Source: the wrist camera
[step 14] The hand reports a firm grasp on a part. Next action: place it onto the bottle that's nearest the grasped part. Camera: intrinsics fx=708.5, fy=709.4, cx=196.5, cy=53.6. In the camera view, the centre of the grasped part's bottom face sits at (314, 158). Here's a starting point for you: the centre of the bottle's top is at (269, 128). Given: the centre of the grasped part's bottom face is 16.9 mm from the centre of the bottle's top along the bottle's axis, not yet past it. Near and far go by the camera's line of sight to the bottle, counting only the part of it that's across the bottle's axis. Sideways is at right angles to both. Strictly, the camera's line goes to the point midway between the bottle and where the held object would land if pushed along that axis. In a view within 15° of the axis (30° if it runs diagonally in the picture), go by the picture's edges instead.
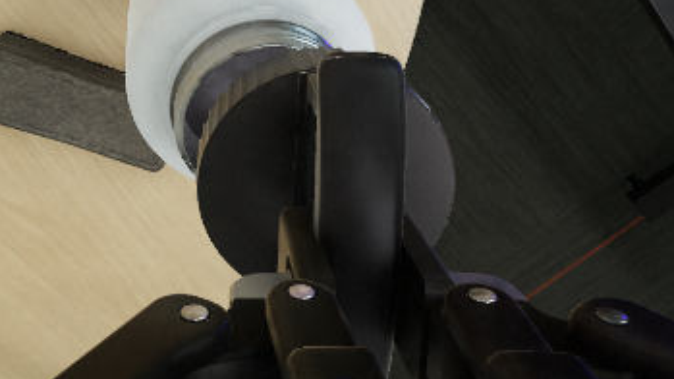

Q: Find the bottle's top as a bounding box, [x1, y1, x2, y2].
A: [176, 43, 358, 204]

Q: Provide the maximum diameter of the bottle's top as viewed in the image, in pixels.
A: 184

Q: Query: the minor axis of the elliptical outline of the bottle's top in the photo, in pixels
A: 159

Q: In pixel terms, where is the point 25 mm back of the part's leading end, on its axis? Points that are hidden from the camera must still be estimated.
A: (327, 198)

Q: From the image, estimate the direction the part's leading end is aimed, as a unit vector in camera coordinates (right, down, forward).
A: [0.02, -0.27, 0.96]

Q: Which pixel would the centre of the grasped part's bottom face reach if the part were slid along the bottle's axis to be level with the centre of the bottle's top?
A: (302, 129)

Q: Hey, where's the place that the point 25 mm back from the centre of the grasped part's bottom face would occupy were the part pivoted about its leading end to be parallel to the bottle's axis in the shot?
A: (336, 208)

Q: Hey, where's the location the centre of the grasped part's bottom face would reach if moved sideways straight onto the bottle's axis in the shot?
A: (278, 156)

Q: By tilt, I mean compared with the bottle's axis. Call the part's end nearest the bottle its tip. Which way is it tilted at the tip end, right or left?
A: right

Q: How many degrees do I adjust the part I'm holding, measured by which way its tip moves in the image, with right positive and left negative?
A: -2°

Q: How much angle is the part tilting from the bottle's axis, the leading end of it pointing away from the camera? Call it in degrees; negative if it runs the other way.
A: 8

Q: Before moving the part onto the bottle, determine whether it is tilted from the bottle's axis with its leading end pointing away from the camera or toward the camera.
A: Away

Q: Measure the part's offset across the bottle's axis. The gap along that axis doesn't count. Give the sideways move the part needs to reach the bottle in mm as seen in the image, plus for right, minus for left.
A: -10 mm

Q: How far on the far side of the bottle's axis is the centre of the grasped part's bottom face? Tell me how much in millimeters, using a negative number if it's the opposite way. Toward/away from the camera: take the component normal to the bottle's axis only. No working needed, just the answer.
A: 5

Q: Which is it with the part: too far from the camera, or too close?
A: Too far from the camera, 5 mm.
